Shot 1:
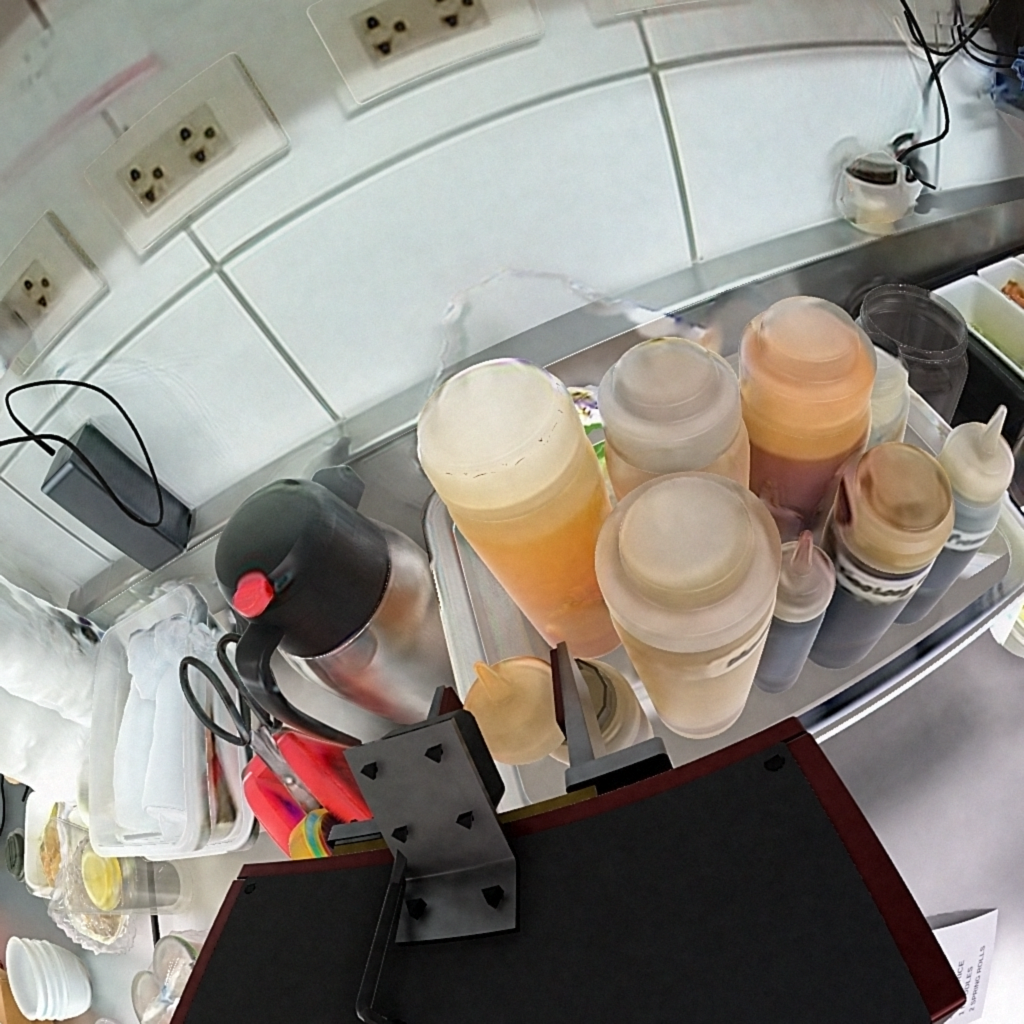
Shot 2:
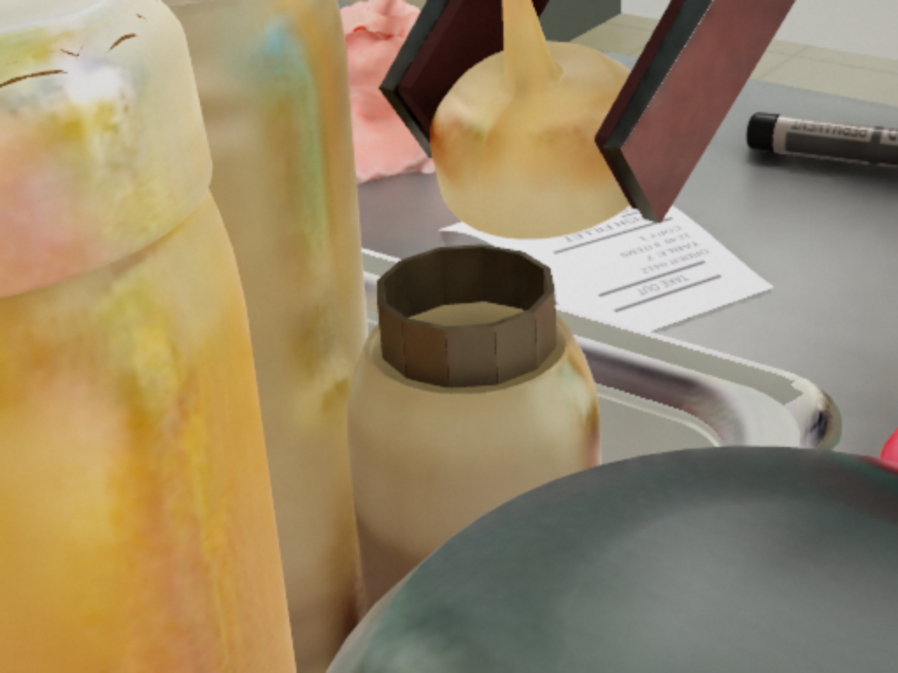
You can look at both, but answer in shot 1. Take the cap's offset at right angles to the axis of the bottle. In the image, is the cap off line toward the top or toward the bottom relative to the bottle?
Toward the bottom

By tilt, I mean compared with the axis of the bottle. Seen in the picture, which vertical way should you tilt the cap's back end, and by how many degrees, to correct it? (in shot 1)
Down, 14°

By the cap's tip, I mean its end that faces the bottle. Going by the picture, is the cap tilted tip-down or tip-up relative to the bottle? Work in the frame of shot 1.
tip-down

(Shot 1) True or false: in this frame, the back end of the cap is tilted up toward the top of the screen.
True

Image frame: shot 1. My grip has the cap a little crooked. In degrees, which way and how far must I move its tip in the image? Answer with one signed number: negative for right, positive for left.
5°

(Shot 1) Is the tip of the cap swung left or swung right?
It's swung right.

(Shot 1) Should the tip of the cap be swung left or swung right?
It should be swung left.

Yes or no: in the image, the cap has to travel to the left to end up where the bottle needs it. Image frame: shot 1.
No

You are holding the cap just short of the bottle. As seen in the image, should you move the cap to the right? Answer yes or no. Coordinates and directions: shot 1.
Yes

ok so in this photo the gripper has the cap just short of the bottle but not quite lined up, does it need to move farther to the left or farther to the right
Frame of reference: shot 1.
farther to the right
